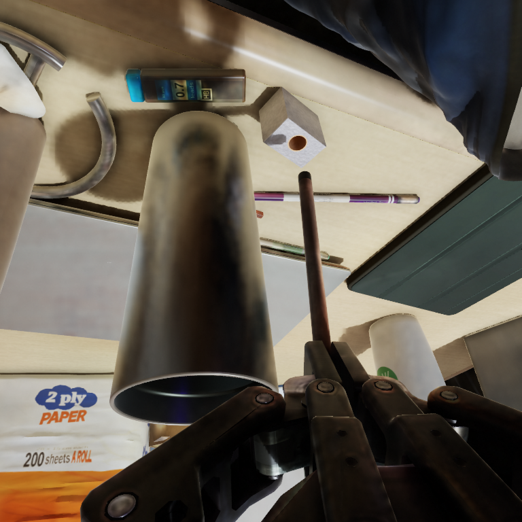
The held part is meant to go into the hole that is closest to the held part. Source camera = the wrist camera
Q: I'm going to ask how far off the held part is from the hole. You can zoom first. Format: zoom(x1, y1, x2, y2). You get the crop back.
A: zoom(240, 80, 390, 230)
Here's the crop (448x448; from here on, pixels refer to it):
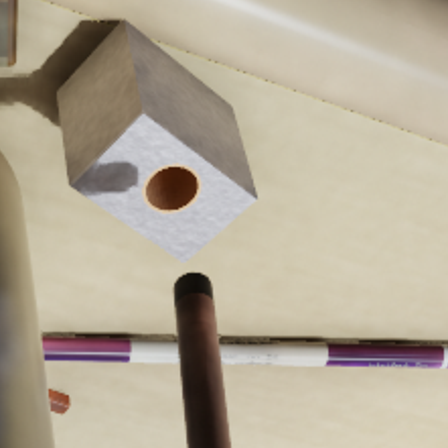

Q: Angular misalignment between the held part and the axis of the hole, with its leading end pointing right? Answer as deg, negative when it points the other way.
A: 4.1

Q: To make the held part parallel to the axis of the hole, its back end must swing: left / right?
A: right

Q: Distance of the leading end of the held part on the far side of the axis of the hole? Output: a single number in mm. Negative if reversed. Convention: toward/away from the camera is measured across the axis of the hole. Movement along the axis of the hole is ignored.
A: -4.4

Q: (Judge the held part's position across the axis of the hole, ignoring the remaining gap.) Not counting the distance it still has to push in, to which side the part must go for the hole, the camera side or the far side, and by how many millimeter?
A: To the far side, 4.4 mm.
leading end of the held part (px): [192, 284]
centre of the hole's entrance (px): [171, 189]
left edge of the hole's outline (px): [146, 195]
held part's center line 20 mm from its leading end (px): [199, 356]
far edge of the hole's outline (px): [176, 209]
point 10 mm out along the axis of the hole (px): [178, 218]
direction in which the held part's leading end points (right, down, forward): [-0.01, -0.81, 0.58]
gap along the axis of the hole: 35.6 mm
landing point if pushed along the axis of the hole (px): [168, 173]
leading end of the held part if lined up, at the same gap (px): [195, 300]
